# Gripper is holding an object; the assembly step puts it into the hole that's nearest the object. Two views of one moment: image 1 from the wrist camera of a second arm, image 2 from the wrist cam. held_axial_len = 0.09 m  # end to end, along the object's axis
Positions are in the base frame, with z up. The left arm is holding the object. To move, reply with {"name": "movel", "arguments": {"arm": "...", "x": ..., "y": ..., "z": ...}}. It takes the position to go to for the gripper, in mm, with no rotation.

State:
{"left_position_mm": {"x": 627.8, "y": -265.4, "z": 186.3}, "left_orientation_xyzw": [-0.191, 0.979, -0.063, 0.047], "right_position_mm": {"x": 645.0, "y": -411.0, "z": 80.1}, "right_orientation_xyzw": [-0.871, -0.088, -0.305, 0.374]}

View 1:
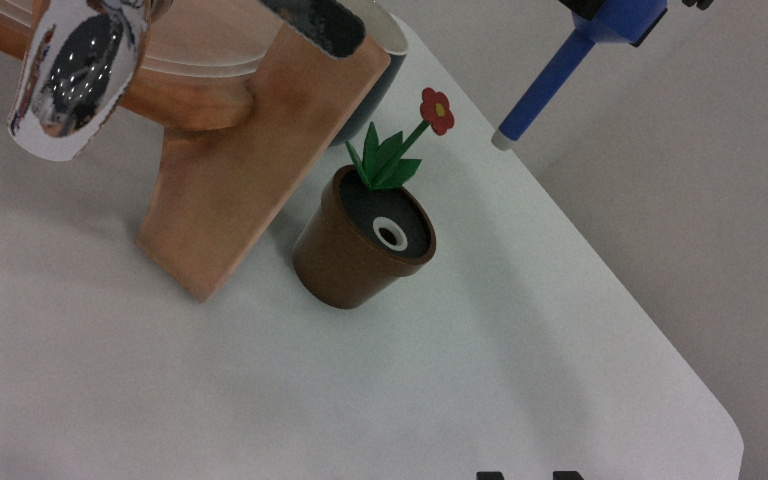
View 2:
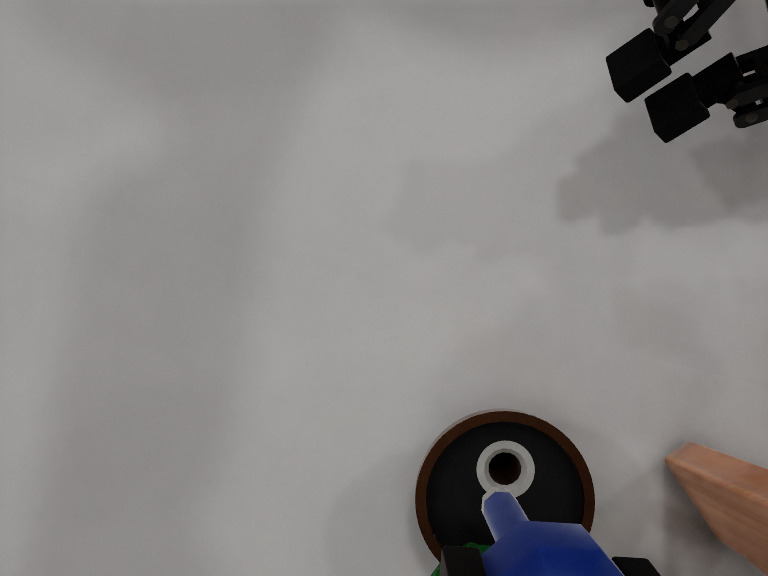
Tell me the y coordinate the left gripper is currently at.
-265.4 mm
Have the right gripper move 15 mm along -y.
{"name": "movel", "arguments": {"arm": "right", "x": 645.0, "y": -426.0, "z": 80.1}}
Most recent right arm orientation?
[-0.871, -0.088, -0.305, 0.374]
